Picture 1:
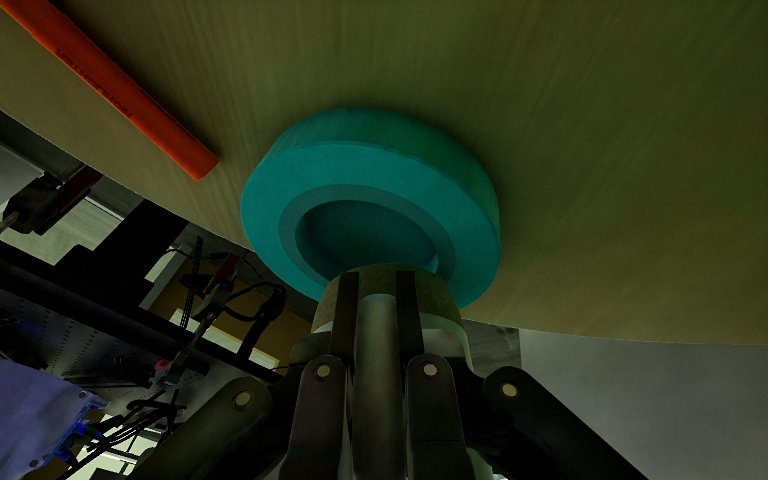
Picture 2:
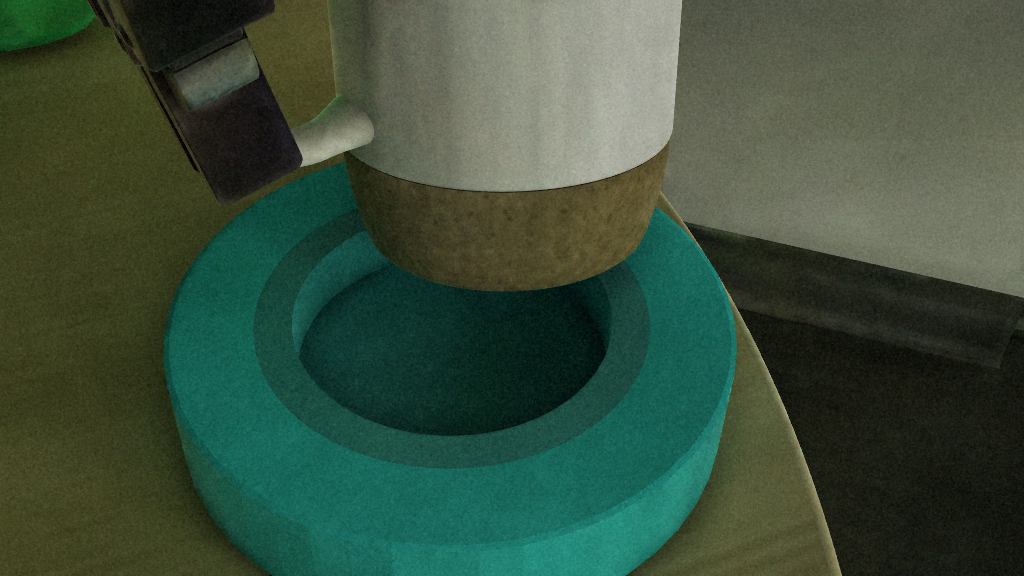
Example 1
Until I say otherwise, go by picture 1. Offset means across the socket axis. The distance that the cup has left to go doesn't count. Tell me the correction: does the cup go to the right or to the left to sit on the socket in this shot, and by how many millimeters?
To the left, 18.3 millimeters
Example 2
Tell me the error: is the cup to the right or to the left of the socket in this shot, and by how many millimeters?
To the right, 18.3 millimeters
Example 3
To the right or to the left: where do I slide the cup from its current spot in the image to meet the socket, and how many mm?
To the left, 18.3 mm
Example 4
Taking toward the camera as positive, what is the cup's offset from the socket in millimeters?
-20.9 mm
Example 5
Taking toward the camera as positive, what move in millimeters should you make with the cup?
20.9 mm
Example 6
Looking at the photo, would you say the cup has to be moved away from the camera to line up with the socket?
No
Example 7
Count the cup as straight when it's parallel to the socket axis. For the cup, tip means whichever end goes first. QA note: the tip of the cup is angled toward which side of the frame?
Left
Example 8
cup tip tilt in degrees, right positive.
-13
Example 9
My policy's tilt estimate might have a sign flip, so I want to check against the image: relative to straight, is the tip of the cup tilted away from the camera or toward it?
The tip is tilted toward the camera.
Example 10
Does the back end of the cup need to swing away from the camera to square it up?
No
